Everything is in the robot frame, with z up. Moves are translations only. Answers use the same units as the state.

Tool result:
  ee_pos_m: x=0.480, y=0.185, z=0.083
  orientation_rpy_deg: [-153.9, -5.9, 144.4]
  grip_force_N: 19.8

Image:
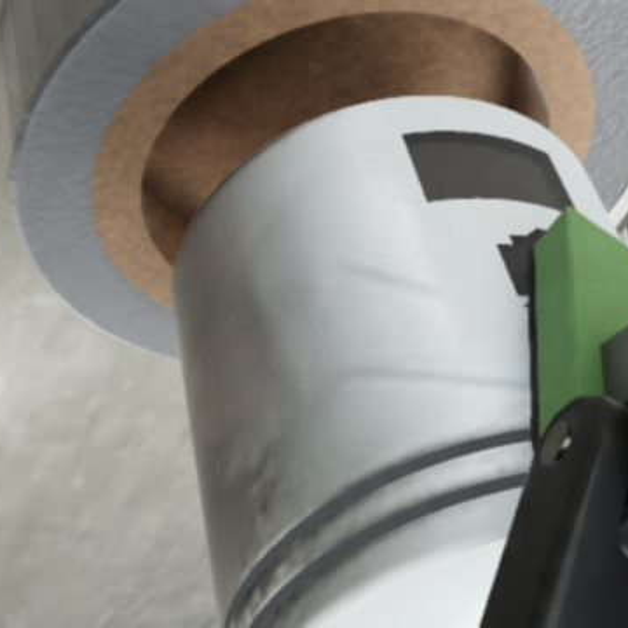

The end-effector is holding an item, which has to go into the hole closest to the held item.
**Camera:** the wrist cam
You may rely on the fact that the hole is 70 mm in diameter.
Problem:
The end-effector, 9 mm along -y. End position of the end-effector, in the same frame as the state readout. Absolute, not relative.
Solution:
x=0.480, y=0.176, z=0.083

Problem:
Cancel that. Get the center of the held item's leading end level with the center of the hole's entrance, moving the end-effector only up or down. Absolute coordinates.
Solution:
x=0.480, y=0.185, z=0.061
